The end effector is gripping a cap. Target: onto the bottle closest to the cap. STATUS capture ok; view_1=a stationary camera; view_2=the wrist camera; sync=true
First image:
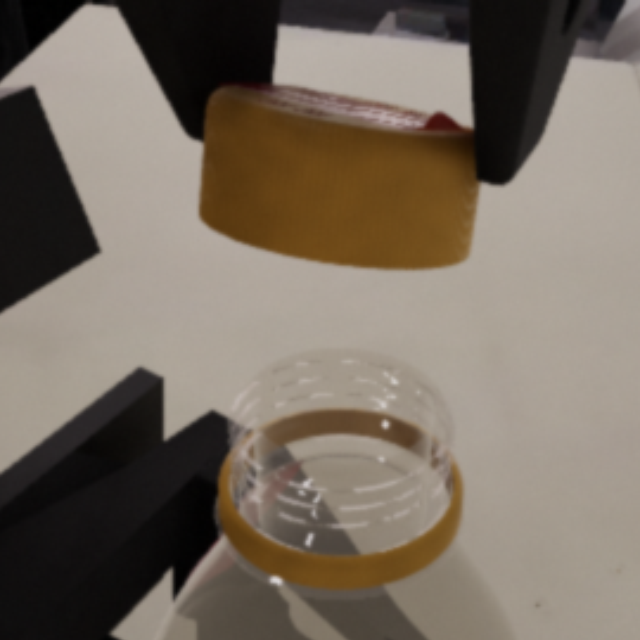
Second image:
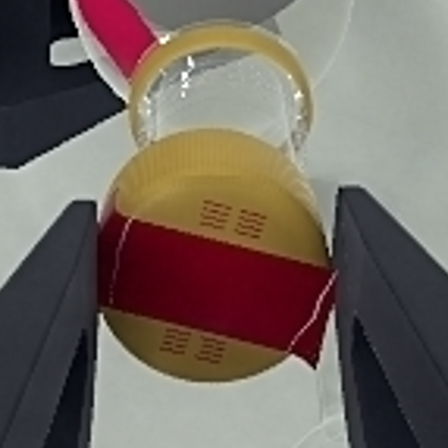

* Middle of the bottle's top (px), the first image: [344, 403]
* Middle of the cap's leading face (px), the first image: [338, 230]
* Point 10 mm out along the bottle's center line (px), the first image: [344, 332]
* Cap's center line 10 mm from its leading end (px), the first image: [348, 137]
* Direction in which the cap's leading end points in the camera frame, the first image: [-0.17, 0.89, 0.42]
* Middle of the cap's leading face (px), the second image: [209, 231]
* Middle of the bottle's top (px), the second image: [224, 163]
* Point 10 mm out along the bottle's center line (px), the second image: [227, 207]
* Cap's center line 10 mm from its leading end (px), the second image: [211, 271]
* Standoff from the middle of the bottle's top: 20 mm
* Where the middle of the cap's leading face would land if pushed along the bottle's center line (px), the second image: [206, 139]
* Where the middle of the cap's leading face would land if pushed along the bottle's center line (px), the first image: [338, 377]
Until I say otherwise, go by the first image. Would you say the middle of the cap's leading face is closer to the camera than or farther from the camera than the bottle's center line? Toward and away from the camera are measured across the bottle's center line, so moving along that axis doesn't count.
Farther
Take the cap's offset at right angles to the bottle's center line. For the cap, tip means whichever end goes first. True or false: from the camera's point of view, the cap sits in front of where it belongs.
False
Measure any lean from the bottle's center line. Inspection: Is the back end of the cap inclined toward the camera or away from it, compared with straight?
The back end is inclined 14° away from the camera.
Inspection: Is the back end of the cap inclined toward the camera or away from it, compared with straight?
The back end is inclined 14° away from the camera.
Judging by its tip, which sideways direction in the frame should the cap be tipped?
Right
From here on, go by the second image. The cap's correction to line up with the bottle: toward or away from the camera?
Away
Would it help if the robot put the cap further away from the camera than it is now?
Yes
